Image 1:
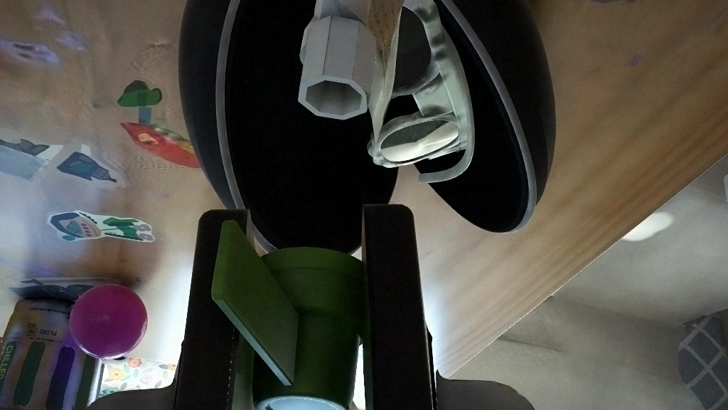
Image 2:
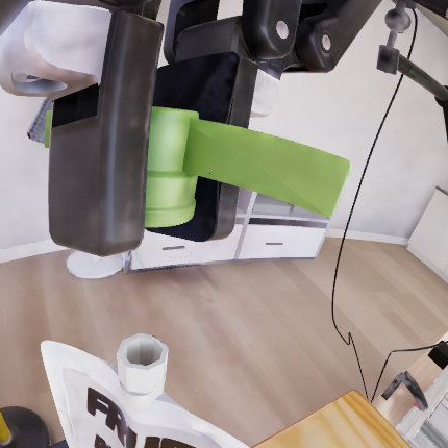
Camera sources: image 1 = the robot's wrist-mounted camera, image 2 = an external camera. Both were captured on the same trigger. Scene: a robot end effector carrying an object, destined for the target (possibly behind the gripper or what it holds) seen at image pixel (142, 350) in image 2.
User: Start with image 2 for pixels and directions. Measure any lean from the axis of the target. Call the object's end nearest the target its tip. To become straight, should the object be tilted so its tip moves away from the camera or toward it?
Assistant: It should be tilted so its tip moves away from the camera.

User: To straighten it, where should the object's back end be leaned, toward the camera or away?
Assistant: It should be leaned toward the camera.

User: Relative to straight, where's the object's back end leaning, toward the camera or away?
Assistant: It's leaning away from the camera.

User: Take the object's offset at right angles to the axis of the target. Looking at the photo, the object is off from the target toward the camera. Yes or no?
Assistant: No

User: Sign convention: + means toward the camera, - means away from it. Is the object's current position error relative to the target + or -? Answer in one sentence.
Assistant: The error is -.

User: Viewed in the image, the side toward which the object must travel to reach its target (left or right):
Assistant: Right

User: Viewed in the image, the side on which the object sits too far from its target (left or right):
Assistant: Left

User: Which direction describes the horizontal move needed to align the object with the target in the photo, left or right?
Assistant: Right
